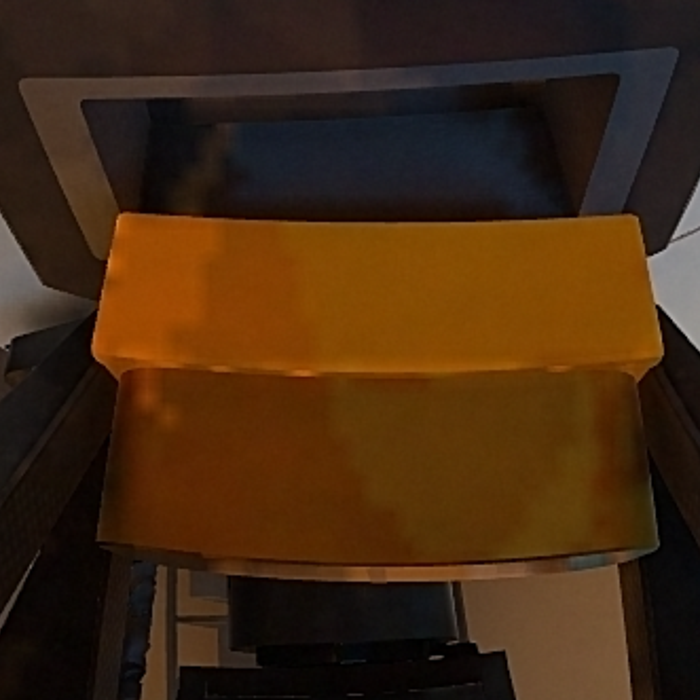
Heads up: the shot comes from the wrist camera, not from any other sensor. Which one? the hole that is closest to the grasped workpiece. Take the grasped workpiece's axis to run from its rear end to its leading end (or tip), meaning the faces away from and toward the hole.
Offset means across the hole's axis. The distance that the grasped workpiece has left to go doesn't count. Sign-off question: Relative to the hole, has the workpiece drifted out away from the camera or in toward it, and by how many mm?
Out away from the camera, 12.1 mm

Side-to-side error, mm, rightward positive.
1.8 mm

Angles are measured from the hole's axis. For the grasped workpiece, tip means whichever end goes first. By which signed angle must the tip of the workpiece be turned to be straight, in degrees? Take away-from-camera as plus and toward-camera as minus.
+4.7°

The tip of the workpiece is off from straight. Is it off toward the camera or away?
toward

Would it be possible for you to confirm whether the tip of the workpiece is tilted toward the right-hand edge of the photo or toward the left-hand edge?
It is tilted toward the right-hand edge.

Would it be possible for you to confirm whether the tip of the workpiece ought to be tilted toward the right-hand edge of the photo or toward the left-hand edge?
It ought to be tilted toward the left-hand edge.

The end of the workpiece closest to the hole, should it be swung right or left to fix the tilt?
It should be swung left.
